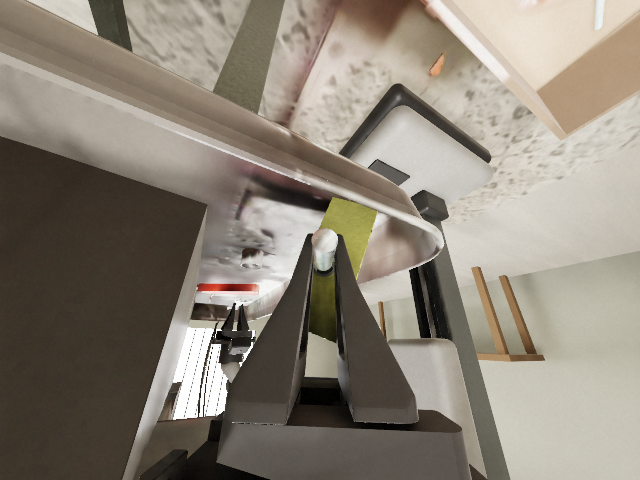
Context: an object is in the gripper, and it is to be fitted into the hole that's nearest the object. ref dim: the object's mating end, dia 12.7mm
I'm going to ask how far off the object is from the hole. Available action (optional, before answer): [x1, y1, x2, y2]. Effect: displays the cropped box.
[270, 210, 370, 310]
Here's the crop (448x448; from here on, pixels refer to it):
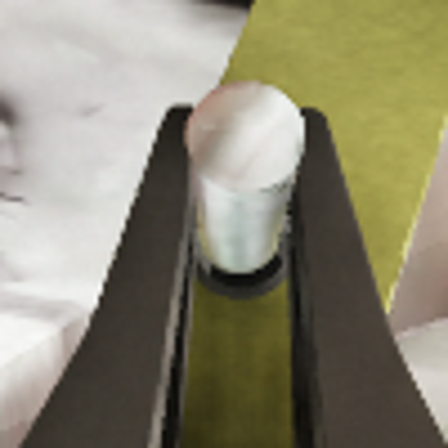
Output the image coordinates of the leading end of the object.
(239, 236)
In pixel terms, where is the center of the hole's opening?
(241, 243)
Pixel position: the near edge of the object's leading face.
(245, 274)
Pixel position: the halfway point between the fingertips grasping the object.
(244, 124)
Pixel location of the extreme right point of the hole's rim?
(287, 236)
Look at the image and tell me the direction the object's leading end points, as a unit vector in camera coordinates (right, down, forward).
[0.00, 0.39, 0.92]
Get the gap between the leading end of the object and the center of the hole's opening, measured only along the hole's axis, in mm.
3 mm
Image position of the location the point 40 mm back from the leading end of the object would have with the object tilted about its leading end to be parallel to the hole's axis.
(218, 116)
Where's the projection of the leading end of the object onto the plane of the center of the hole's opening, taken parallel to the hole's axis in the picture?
(240, 243)
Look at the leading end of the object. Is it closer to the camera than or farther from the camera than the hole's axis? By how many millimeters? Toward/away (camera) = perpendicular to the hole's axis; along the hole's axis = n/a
0 mm
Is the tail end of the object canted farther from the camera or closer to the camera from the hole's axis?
Closer
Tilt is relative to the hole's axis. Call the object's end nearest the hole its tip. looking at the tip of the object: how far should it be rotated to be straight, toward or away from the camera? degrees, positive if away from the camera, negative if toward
-4°
